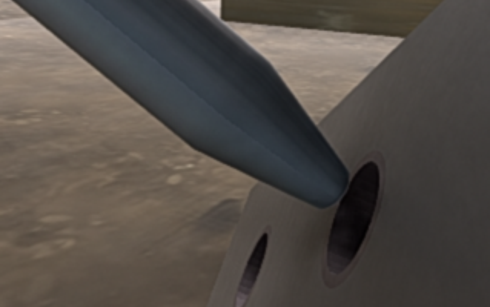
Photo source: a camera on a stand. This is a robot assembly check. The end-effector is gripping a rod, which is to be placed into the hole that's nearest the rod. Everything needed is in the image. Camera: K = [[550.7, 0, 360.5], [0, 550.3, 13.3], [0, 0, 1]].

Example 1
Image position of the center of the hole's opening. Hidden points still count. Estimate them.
x=352, y=215
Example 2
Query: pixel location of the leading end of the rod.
x=339, y=193
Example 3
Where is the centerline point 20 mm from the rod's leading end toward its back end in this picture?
x=227, y=99
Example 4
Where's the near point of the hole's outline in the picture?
x=370, y=223
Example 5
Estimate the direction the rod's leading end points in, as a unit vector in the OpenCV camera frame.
[0.74, 0.67, 0.13]
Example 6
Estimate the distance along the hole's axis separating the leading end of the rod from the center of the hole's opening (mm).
4.4
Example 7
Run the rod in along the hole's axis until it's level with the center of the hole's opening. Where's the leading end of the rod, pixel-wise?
x=367, y=205
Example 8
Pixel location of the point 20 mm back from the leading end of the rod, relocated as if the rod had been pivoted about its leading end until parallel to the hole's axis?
x=202, y=137
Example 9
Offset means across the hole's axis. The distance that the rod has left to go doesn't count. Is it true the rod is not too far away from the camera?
Yes
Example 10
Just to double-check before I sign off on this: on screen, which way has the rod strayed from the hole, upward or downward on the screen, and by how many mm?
Upward, 2.0 mm
